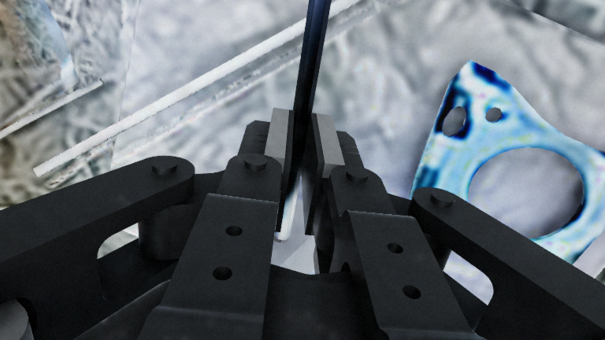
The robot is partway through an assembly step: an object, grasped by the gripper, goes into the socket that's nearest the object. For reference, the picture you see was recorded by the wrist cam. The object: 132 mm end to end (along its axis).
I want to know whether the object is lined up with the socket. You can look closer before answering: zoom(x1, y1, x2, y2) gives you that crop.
zoom(210, 180, 340, 310)
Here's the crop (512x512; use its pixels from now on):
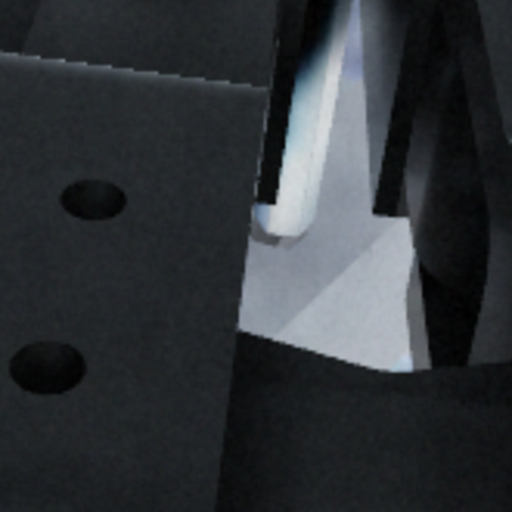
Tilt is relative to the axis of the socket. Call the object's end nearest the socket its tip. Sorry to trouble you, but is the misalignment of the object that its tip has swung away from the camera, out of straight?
Yes
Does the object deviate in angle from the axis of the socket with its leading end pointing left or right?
Right
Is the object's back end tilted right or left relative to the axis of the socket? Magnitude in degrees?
Left, 9°
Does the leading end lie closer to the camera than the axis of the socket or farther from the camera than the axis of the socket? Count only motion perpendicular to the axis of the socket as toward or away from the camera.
Closer
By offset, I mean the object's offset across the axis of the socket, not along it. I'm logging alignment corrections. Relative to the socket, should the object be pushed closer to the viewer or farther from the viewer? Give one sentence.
It should be pushed farther from the viewer.
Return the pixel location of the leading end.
[283, 216]
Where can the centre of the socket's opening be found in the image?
[272, 225]
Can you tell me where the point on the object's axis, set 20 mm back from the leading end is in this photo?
[309, 54]
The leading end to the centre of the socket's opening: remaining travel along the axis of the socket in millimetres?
5.6 mm
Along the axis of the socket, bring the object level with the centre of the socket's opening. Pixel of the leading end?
[267, 258]
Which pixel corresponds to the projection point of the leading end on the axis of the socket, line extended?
[288, 183]
